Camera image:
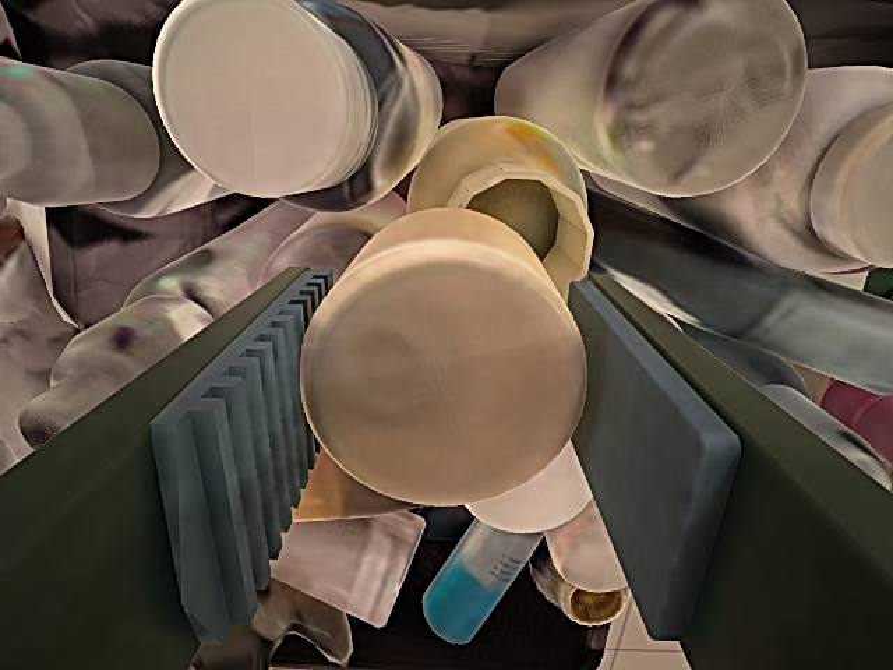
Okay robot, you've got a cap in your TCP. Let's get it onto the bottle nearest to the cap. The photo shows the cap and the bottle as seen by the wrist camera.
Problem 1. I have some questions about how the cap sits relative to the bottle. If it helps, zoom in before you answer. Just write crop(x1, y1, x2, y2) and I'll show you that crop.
crop(170, 0, 680, 510)
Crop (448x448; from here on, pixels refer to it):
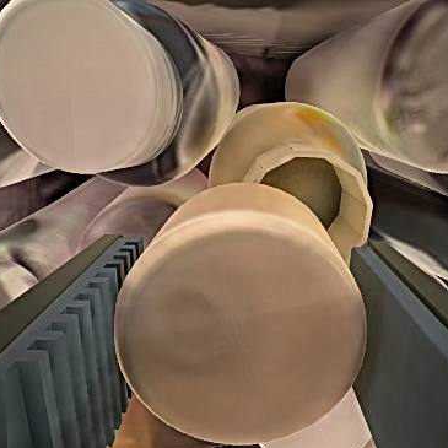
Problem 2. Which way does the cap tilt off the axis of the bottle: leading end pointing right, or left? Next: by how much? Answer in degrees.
right, 1 deg
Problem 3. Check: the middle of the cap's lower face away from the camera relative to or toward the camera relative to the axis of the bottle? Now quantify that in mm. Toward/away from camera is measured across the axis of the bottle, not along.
away, 2 mm
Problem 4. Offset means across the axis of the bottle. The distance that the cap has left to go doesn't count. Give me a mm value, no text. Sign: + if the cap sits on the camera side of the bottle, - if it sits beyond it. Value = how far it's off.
-2
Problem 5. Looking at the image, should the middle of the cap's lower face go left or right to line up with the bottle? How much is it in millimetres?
right, 18 mm
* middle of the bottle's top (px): (306, 219)
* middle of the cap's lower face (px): (243, 275)
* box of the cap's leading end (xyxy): [152, 182, 335, 355]
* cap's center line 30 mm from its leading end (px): (243, 339)
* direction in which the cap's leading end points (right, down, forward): [0.00, -0.37, 0.93]
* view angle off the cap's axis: 19 deg
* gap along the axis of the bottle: 21 mm
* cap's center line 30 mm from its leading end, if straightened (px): (246, 343)
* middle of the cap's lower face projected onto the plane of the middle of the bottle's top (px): (242, 247)
